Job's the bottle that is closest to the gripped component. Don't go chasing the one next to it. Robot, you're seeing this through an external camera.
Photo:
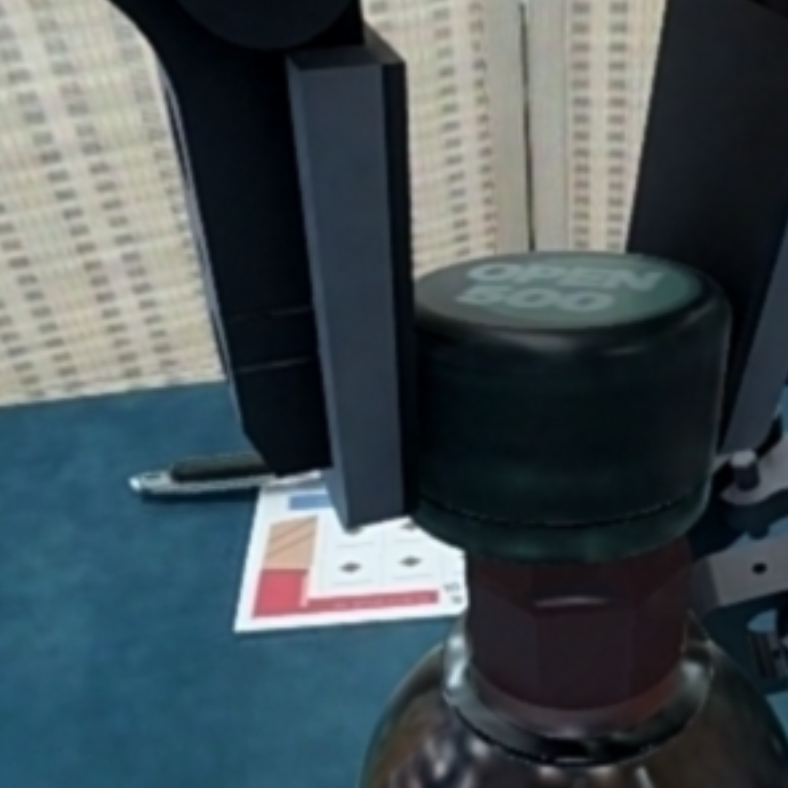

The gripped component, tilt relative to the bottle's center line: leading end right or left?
Left

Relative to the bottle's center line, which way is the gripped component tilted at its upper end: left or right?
Right

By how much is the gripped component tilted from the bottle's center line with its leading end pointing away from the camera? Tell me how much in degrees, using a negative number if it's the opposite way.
-10
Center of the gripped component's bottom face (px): (552, 489)
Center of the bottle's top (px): (572, 537)
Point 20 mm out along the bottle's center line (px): (571, 359)
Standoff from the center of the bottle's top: 7.0 mm
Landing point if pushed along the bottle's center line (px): (553, 544)
